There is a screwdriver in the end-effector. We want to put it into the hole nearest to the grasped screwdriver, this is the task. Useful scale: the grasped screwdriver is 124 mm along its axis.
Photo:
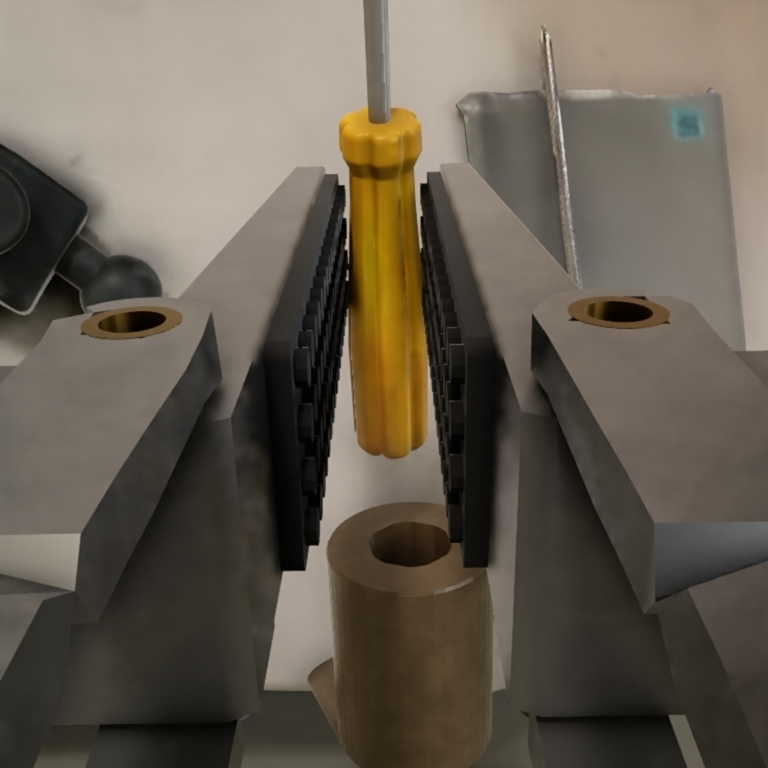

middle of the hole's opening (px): (410, 543)
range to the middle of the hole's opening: 16.6 cm
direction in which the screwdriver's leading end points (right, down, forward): [0.03, 0.77, 0.64]

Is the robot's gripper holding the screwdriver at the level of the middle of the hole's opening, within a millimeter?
no
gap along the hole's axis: 21.1 mm
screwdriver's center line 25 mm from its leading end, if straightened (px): (386, 302)
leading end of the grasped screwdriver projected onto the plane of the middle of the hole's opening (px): (394, 544)

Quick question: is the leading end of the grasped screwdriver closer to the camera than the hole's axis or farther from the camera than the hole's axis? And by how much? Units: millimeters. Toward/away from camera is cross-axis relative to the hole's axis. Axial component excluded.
0.2 mm closer

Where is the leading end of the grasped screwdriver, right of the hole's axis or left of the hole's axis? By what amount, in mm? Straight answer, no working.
2.8 mm left

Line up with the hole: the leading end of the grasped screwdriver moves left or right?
right

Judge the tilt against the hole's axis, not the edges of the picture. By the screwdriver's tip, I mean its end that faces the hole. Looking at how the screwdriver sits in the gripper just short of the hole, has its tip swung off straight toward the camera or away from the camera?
Its tip has swung 16.9° away from the camera.

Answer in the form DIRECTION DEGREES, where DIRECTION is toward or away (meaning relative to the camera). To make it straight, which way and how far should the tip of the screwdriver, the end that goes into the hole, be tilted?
toward 16.9
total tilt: 16.9°
